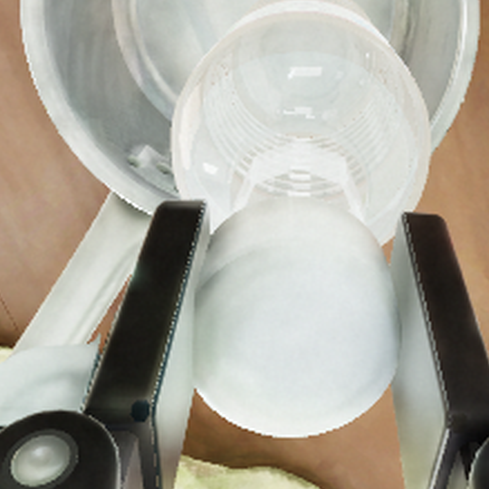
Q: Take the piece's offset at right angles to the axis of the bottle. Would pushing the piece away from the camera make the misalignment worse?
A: Yes
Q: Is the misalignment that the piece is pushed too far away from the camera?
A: Yes
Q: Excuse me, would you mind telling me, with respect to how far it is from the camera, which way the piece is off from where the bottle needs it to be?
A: Too far from the camera
